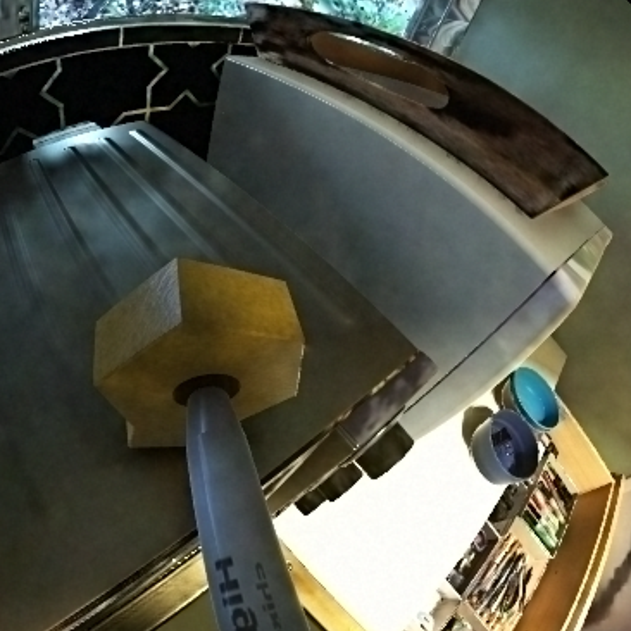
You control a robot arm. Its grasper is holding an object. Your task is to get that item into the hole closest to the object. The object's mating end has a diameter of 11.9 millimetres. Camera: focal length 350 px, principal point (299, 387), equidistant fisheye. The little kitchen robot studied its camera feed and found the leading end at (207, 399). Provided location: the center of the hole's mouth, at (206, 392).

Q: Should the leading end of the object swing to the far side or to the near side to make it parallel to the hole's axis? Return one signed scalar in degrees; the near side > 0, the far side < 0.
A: 12
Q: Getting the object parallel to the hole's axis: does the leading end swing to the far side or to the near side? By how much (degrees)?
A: near side, 12°
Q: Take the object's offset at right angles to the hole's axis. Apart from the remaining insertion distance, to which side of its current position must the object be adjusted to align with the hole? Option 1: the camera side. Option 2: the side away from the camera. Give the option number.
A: 2
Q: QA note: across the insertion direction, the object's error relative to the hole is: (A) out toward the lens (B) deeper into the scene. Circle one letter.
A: A
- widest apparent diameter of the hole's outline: 69 px
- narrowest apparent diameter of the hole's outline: 32 px
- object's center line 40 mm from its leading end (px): (250, 585)
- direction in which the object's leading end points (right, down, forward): [-0.30, -0.75, 0.59]
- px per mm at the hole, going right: 4.3
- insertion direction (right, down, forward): [-0.27, -0.87, 0.41]
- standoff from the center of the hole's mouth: 3.2 mm
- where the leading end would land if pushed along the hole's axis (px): (205, 387)
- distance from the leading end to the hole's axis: 2.4 mm
